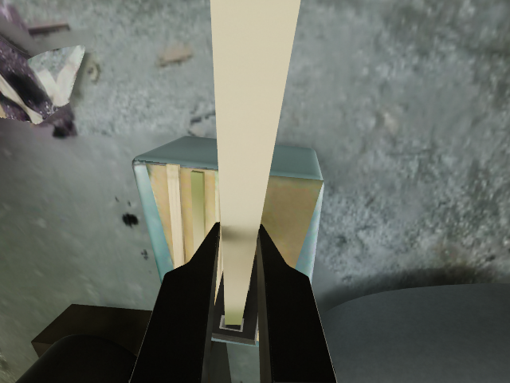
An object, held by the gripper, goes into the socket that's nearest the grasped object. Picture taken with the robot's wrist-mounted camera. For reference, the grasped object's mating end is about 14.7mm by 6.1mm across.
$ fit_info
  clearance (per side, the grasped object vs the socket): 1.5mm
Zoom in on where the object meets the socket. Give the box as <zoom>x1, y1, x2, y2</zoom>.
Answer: <zoom>190, 283, 290, 383</zoom>
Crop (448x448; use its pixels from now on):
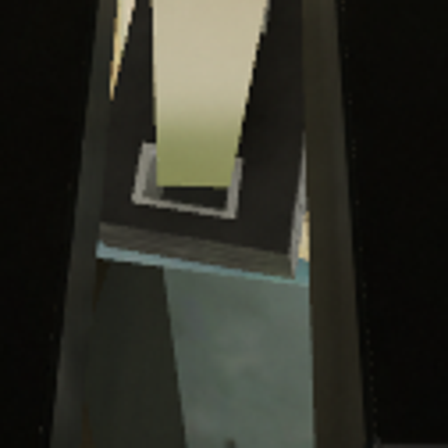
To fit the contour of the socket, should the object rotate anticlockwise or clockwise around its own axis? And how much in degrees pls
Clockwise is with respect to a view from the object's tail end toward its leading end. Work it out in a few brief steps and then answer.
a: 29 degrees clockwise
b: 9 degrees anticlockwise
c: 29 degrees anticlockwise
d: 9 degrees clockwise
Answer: Across its leading end, its midline runs from (157, 169) to (230, 170)
Matched to the socket, that would run from (158, 163) to (229, 177)
So it's rolled about 9° anticlockwise
So: d
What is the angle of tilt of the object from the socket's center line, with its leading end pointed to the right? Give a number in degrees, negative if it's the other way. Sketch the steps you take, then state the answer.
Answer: Leading end at (193, 170)
50 mm back along its center line: (199, 101)
If it were straight, that would be at (163, 98)
The difference has a component of 35.5 px to the right
At about 5.91 px/mm, that's 35.5 / 5.91 = 6.0 mm
Its tail end leans asin(6.0 / 50) = 7° that way, so its leading end points to the left
So: -7
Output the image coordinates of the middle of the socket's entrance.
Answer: (187, 180)
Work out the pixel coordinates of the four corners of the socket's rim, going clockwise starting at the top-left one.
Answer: (151, 149), (233, 162), (225, 211), (141, 197)
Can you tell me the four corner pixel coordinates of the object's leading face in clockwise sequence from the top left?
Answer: (158, 153), (230, 154), (229, 187), (156, 186)
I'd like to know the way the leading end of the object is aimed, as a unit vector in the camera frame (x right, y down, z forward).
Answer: [-0.09, 0.63, 0.77]
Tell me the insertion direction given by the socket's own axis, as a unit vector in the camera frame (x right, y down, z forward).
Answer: [0.04, 0.64, 0.77]
